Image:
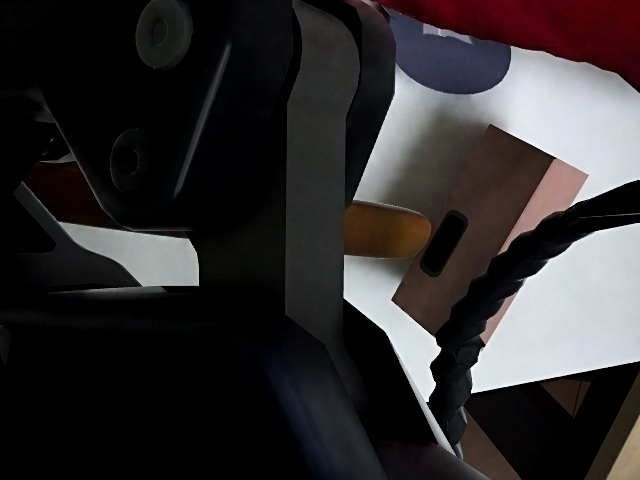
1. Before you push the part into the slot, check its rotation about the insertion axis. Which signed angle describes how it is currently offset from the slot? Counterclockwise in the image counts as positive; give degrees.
-5°

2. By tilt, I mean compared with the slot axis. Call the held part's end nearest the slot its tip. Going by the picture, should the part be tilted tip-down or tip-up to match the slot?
tip-down
